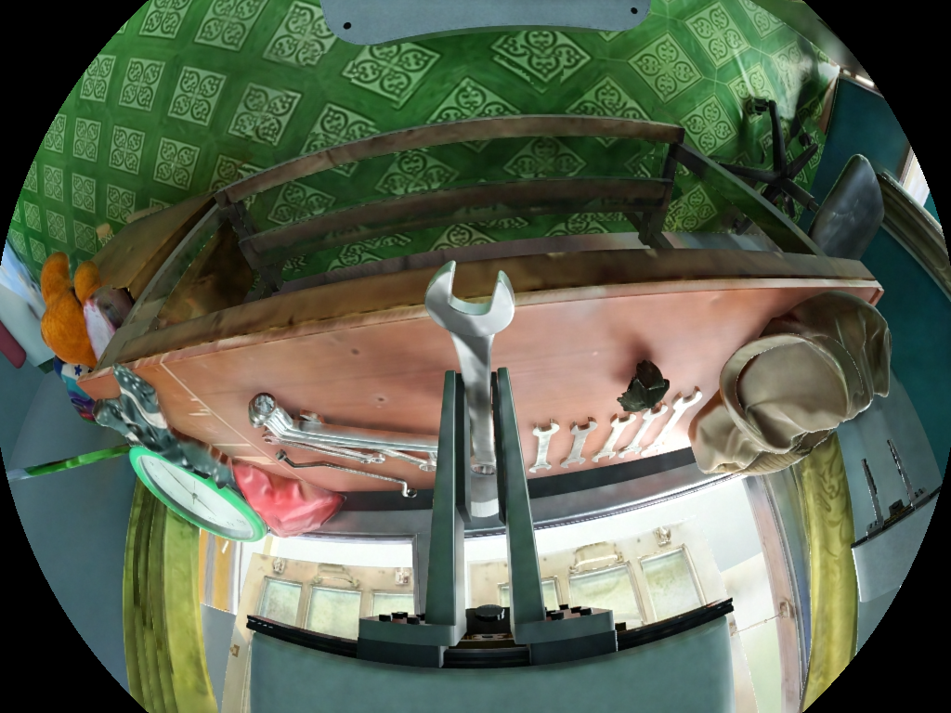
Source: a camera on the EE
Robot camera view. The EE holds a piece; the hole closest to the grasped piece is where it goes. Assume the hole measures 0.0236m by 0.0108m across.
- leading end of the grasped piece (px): (485, 470)
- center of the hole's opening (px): (479, 469)
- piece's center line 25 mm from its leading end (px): (484, 455)
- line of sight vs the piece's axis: 19.9 deg
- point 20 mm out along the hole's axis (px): (478, 458)
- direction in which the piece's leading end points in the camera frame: [0.06, 0.63, 0.77]
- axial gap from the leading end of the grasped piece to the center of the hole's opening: 5 mm
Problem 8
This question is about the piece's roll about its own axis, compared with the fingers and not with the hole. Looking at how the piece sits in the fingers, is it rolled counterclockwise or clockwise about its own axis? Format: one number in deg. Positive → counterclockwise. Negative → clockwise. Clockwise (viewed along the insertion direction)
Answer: -8.8
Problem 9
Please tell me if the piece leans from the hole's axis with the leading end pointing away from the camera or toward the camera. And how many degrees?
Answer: 0.6 deg toward
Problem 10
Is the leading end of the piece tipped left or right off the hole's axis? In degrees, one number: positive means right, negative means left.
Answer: 0.5
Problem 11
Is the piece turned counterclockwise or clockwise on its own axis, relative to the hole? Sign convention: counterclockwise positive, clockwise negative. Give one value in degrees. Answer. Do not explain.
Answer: -12.3
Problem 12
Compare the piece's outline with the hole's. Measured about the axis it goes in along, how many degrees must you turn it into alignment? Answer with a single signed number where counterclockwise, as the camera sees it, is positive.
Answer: +12.3 degrees
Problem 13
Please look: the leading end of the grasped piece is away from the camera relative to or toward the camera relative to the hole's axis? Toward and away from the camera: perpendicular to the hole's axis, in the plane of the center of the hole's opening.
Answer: toward
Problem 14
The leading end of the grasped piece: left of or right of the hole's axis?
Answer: right
